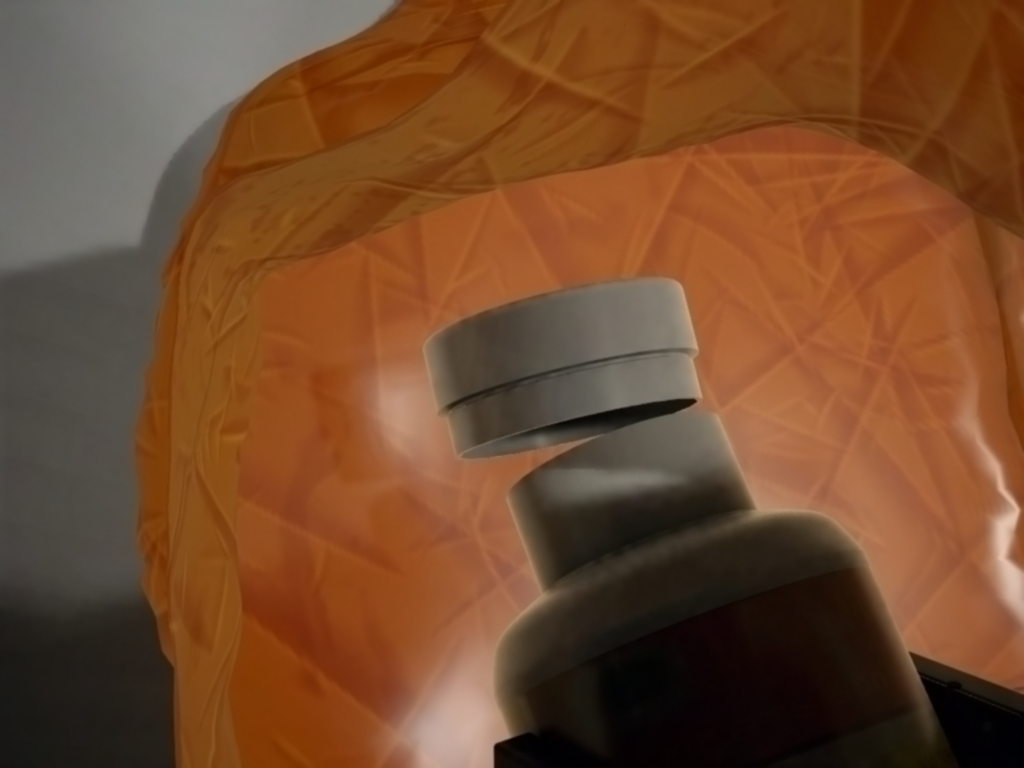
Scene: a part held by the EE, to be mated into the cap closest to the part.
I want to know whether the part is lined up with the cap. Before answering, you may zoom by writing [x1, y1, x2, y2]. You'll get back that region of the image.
[380, 258, 890, 768]
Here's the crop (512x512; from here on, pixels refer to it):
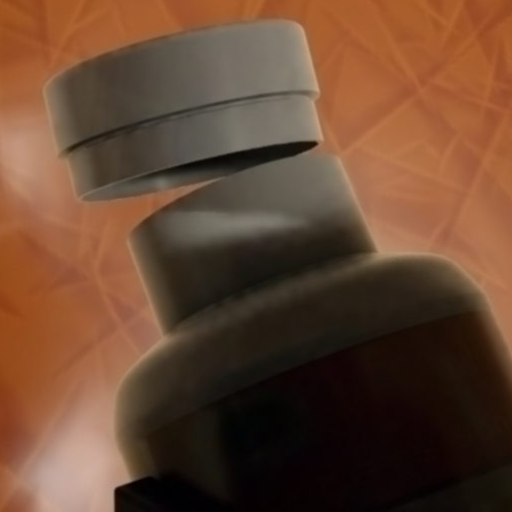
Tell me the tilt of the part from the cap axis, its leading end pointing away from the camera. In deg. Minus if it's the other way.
10
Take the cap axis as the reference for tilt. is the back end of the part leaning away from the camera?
no
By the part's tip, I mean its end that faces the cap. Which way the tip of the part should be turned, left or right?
It should be turned to the right.
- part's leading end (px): (234, 203)
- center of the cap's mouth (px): (199, 172)
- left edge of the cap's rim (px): (81, 200)
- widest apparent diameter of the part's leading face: 228 px
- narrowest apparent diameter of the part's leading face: 53 px
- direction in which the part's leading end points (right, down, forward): [-0.34, -0.89, 0.30]
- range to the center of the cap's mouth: 22.1 cm
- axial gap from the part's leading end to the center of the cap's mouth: 5.8 mm
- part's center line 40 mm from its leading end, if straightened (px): (301, 481)
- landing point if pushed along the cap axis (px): (224, 164)
